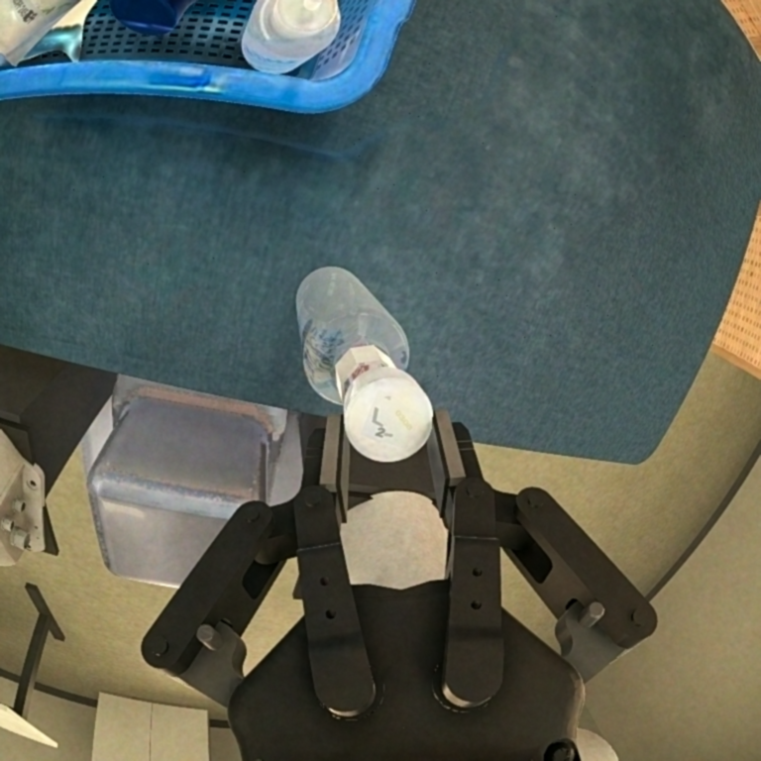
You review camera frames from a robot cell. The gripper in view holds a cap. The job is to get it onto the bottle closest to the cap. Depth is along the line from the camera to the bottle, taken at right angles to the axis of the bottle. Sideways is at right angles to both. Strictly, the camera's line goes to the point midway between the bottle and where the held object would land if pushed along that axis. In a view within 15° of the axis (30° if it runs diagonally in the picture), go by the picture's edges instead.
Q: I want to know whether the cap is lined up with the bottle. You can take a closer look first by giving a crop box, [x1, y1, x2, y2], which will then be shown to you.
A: [330, 350, 460, 480]
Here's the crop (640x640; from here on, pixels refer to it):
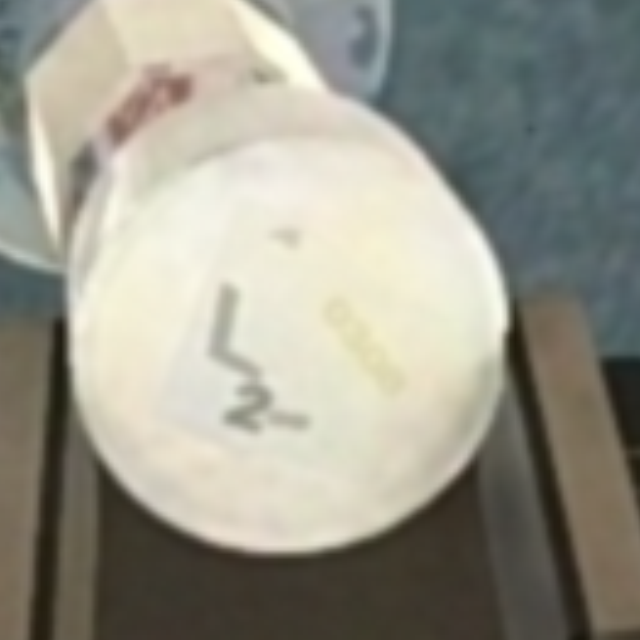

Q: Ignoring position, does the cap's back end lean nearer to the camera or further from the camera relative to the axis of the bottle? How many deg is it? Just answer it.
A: Nearer, 15 degrees

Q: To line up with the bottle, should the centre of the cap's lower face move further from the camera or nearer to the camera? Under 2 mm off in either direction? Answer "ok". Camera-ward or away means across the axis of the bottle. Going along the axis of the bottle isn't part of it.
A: Nearer

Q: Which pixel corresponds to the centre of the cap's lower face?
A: [263, 271]

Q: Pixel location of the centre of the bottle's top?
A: [205, 193]

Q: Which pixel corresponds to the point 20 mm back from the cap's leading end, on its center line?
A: [292, 351]

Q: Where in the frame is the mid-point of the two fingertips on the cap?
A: [290, 444]

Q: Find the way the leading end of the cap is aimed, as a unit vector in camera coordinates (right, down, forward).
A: [-0.10, -0.24, 0.97]

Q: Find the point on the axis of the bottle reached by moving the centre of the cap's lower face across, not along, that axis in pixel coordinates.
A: [225, 238]

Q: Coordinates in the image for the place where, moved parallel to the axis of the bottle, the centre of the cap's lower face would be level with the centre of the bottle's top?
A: [242, 225]
